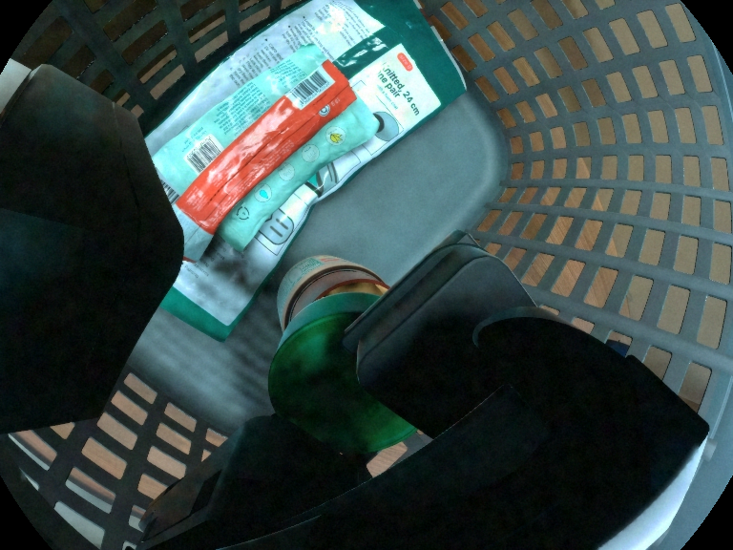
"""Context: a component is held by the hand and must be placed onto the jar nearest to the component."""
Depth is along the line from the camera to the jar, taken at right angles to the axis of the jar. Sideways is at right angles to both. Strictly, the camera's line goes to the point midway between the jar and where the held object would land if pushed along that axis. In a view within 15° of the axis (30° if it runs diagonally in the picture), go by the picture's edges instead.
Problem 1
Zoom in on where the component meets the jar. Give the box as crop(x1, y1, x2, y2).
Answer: crop(220, 190, 480, 450)
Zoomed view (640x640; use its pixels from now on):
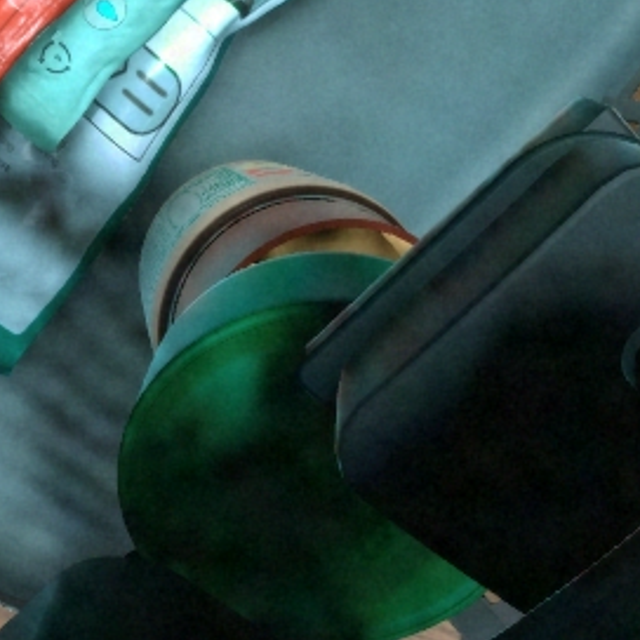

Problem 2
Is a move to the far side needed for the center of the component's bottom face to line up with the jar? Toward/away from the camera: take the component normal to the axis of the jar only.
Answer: no

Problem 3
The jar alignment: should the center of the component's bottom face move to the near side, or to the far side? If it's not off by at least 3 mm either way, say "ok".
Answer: ok

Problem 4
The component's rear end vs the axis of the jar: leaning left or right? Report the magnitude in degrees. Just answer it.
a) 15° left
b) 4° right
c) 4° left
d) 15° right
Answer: a

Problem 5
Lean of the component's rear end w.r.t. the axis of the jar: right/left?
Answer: left

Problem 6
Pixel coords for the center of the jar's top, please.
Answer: (339,367)

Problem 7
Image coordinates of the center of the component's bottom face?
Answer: (327,429)

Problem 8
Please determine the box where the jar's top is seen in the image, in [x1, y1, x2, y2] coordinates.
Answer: [188, 218, 471, 497]

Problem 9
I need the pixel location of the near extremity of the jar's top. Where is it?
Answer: (248,253)

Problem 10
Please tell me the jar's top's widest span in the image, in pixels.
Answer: 300

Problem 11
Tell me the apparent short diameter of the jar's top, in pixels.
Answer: 261

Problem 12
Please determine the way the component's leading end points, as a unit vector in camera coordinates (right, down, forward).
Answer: [-0.08, -0.20, 0.98]

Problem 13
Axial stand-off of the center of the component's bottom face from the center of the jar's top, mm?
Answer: 12.0 mm

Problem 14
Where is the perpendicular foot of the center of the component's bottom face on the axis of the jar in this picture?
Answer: (362,391)

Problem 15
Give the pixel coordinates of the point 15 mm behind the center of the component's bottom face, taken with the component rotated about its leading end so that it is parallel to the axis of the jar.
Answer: (358,469)

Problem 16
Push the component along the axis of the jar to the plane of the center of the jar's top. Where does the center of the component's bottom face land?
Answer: (307,402)
